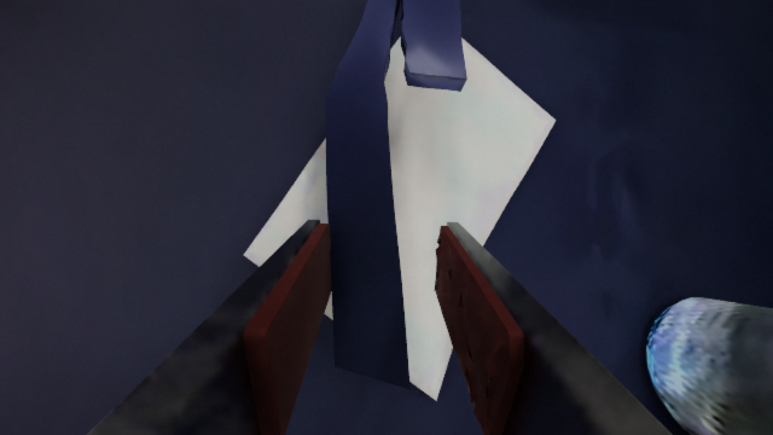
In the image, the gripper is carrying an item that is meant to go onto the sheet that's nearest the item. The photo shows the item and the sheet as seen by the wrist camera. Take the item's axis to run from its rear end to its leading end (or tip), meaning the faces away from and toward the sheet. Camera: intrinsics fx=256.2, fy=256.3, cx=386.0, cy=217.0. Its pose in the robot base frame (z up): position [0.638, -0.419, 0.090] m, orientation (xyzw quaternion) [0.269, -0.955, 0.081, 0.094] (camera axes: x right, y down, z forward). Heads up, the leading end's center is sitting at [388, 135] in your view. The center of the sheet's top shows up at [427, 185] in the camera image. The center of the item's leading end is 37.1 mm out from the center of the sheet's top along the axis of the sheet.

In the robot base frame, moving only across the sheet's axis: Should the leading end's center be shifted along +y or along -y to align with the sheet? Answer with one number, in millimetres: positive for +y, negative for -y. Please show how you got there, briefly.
Move right ≈ 28.8 mm, along [-0.86, -0.51, 0.00]
Move toward the bottom of the picture ≈ 7.3 mm, along [-0.51, 0.86, 0.00]
y: 28.8 × -0.51 + 7.3 × 0.86 = -8.4 mm
Answer: -8.4

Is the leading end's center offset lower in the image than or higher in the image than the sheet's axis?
Higher

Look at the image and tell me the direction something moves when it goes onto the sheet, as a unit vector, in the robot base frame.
[0.00, 0.00, -1.00]

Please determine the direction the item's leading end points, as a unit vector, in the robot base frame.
[-0.20, -0.11, -0.97]

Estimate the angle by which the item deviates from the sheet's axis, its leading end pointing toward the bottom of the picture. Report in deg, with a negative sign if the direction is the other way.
1

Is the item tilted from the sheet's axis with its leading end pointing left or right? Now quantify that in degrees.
Right, 13°

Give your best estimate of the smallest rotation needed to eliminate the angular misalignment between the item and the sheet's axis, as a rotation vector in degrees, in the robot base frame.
[6, -11, 0]

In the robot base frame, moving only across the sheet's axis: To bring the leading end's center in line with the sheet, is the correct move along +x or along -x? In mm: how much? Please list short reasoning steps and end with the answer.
Move right ≈ 28.8 mm, along [-0.86, -0.51, 0.00]
Move toward the bottom of the picture ≈ 7.3 mm, along [-0.51, 0.86, 0.00]
x: 28.8 × -0.86 + 7.3 × -0.51 = -28.5 mm
Answer: -x, 28.5 mm
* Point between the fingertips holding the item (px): [382, 256]
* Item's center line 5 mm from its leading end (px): [388, 128]
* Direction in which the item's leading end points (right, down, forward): [0.00, 0.11, 0.99]
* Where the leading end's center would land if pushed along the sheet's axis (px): [370, 167]
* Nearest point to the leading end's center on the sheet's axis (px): [467, 162]
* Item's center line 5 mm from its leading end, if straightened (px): [391, 128]
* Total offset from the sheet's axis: 29.7 mm
